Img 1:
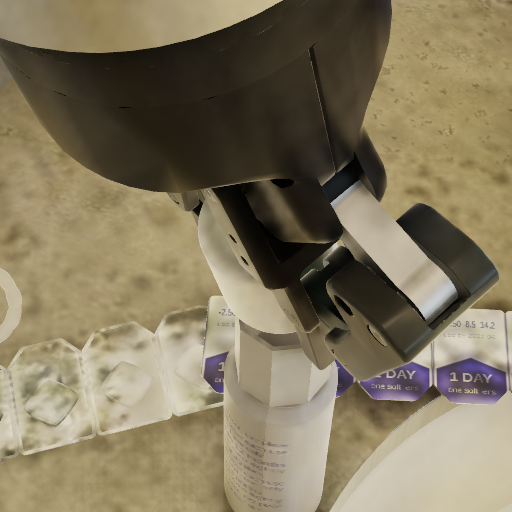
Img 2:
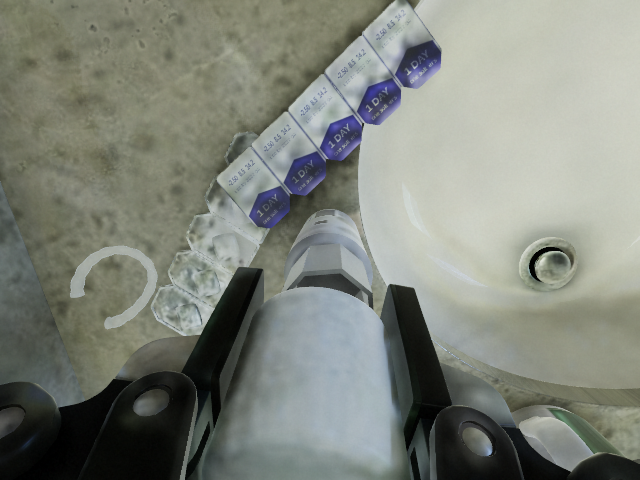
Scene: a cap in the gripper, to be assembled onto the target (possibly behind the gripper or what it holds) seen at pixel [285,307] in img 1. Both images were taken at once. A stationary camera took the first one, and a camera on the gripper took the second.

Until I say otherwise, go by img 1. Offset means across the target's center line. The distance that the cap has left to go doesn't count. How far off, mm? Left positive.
1 mm

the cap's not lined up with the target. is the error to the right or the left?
to the left

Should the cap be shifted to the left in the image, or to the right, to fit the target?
It should be shifted to the right.

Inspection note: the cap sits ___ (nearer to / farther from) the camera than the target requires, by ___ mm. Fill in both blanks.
Farther from, 1 mm

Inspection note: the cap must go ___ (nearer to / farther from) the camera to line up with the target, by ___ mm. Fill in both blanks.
Nearer to, 1 mm

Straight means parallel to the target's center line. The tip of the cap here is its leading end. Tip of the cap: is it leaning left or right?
Right.

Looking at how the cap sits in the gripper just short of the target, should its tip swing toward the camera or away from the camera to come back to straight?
Its tip should swing 10° toward the camera.

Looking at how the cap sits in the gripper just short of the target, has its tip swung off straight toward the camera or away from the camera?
Its tip has swung 10° away from the camera.

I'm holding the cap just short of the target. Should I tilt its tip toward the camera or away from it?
Toward the camera.
